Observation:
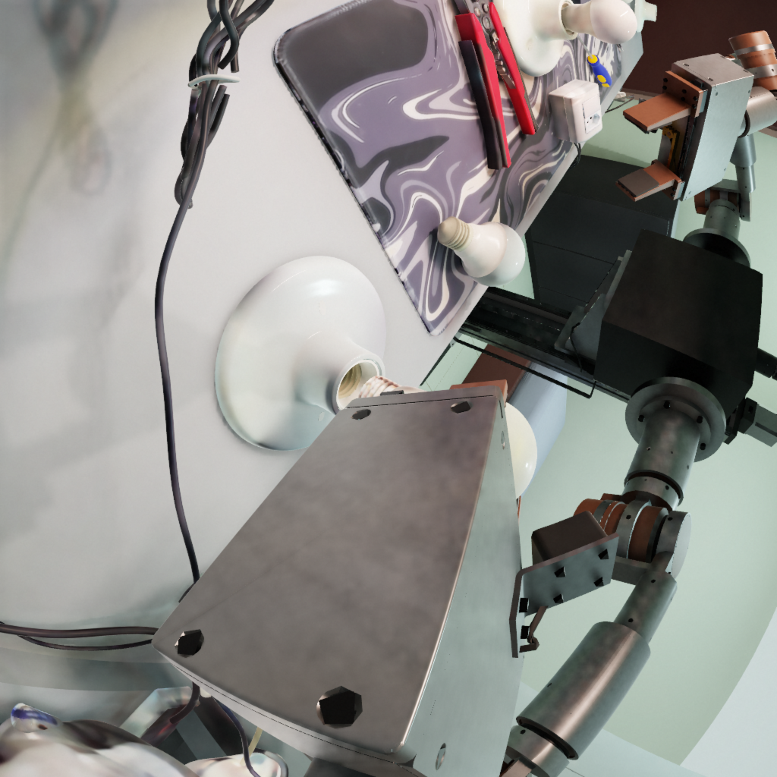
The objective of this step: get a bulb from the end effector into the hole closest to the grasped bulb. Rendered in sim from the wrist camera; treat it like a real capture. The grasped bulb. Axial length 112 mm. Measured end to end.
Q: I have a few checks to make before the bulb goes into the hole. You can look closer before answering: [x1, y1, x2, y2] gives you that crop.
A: [310, 340, 410, 440]
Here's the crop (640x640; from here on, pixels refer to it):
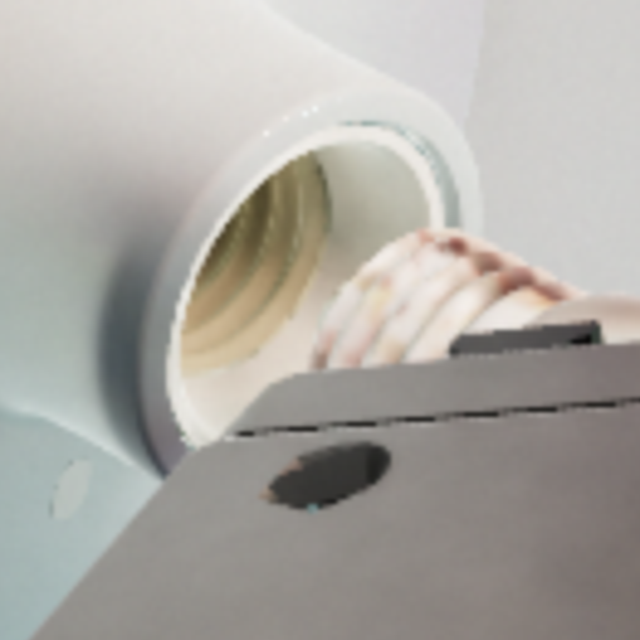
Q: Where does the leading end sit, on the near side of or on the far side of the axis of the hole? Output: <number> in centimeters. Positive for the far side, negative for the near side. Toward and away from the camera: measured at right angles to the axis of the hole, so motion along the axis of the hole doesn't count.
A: 0.02
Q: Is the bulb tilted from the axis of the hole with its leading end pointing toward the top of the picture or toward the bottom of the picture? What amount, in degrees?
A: 0°
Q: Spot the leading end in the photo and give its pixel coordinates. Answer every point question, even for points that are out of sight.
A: (342, 318)
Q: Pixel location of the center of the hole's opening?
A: (321, 306)
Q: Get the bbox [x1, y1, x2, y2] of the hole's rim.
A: [171, 123, 459, 482]
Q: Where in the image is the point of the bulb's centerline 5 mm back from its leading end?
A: (380, 340)
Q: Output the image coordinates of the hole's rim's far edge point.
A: (422, 363)
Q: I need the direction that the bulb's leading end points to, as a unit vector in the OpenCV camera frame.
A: [-0.74, -0.40, 0.55]
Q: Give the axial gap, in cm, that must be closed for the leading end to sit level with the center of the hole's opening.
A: 0.28 cm
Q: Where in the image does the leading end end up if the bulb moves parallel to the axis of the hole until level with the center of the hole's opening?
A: (323, 307)
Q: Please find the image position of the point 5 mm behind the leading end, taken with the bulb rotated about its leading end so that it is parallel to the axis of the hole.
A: (379, 339)
